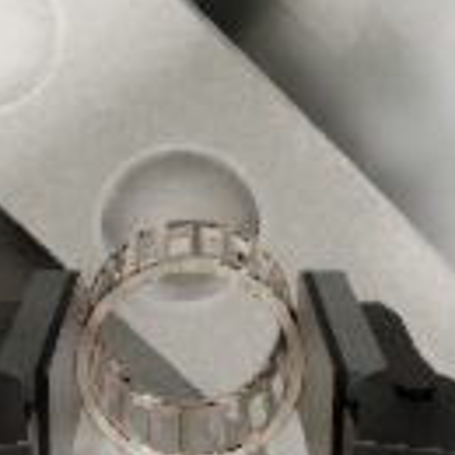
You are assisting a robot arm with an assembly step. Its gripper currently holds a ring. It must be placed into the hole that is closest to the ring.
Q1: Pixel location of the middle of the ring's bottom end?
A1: [190, 318]
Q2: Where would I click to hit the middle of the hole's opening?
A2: [180, 227]
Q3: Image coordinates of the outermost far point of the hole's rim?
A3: [176, 301]
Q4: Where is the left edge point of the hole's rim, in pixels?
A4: [101, 222]
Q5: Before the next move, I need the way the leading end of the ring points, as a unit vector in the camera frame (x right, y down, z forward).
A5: [-0.02, -0.22, 0.98]
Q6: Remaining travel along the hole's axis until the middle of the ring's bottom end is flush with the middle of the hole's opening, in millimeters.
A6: Unclear at this size: roughly 75 to 100 mm. A closer look would settle it.
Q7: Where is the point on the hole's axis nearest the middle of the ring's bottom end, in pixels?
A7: [169, 378]
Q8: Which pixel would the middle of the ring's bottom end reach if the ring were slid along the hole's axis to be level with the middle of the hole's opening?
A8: [195, 185]
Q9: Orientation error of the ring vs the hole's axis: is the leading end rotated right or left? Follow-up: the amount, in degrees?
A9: 1° left
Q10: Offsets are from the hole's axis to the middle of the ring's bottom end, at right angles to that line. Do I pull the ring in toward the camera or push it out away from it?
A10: Push it out away from the camera, 10.7 mm.
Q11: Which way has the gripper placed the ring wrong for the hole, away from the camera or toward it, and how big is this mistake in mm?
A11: Toward the camera, 10.7 mm.
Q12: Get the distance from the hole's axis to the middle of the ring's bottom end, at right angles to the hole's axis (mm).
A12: 11.1
